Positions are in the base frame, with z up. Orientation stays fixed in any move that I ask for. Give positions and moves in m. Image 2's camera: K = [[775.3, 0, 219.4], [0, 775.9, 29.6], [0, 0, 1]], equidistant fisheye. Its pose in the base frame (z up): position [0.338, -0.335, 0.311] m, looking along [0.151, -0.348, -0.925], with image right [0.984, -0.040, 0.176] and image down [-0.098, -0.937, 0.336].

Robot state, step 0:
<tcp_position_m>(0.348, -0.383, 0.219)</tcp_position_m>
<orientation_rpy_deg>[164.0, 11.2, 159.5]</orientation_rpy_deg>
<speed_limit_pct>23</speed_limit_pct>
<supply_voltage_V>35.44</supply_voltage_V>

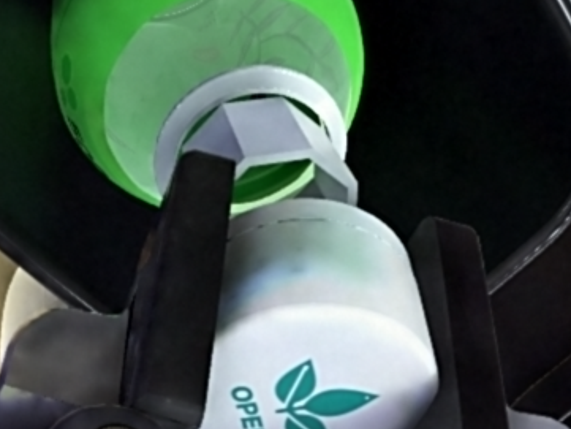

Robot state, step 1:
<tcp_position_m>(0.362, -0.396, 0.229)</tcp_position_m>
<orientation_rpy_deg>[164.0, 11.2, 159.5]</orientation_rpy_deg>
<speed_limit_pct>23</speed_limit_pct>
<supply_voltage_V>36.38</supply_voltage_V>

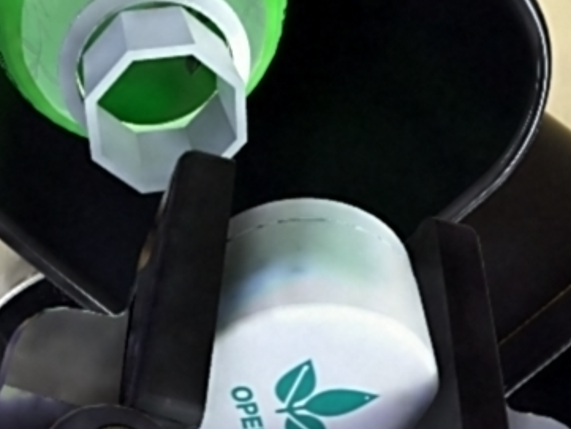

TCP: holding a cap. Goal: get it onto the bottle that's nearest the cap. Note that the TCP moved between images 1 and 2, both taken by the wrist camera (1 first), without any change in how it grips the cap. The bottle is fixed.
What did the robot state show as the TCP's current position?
(0.362, -0.396, 0.229)
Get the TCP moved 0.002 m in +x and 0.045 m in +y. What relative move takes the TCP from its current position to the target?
(0.002, 0.045, 0.000)
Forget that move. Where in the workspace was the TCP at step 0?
(0.348, -0.383, 0.219)
